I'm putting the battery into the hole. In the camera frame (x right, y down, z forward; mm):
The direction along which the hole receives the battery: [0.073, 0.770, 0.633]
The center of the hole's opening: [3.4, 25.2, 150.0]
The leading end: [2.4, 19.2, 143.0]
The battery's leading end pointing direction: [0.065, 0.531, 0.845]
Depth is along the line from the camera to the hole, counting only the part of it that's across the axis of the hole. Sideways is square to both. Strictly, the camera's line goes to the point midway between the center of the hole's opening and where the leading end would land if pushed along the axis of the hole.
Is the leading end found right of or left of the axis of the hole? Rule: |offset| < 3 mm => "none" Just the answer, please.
none
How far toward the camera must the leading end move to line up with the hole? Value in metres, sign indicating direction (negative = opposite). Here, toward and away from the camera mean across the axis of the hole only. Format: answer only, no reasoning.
-0.0016
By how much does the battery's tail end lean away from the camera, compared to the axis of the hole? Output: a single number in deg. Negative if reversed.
-18.4
